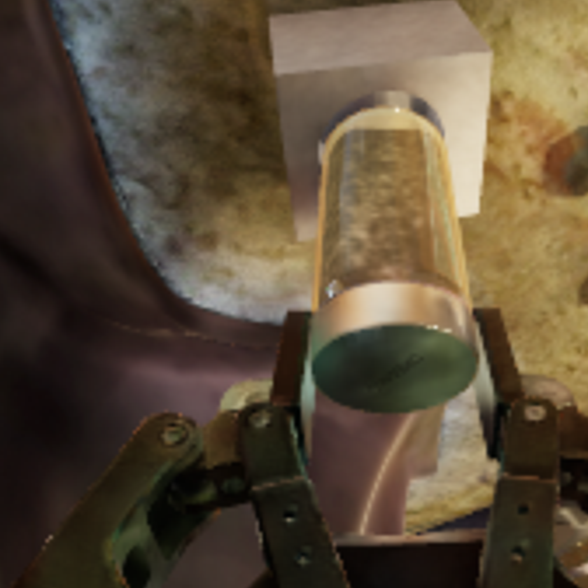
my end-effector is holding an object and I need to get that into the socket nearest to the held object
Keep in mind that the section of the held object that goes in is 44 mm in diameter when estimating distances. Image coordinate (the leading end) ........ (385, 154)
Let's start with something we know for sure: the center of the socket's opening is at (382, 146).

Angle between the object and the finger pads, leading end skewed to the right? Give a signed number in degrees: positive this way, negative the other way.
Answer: 0
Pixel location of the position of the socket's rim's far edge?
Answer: (398, 191)
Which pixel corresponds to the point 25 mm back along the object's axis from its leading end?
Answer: (387, 201)
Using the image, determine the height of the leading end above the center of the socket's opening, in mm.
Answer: 4.8
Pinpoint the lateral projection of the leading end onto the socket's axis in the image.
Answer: (385, 154)
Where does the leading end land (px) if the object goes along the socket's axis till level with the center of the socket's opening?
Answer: (382, 146)
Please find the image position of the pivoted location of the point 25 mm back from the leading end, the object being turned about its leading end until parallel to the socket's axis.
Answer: (400, 199)
